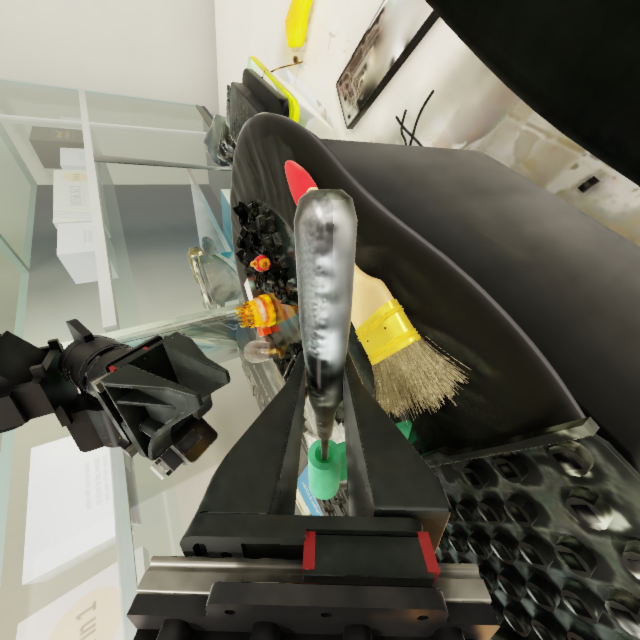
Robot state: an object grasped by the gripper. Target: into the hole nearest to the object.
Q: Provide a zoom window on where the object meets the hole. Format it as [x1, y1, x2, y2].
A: [250, 410, 350, 510]
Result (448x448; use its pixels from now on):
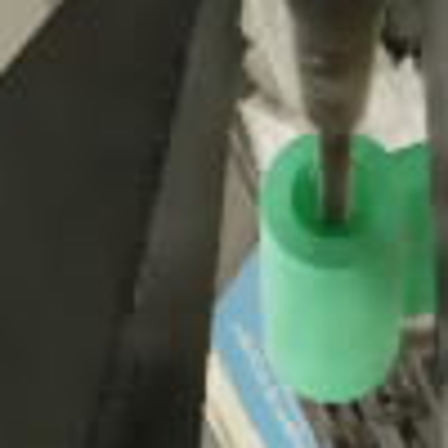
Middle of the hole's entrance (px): (334, 194)
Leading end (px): (334, 212)
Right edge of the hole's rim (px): (379, 196)
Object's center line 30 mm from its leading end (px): (335, 67)
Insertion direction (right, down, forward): [0.00, 0.87, 0.50]
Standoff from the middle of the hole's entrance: 2.9 mm
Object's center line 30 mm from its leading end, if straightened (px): (337, 76)
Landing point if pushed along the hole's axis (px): (334, 224)
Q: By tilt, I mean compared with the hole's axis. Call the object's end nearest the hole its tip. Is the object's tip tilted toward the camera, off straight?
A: Yes.
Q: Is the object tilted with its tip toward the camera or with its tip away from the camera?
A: It's tilted 3° with its tip toward the camera.
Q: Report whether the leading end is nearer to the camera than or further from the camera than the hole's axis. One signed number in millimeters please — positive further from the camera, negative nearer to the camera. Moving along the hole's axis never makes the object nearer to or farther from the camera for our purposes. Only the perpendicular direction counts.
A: -4.5
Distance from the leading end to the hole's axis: 4.5 mm
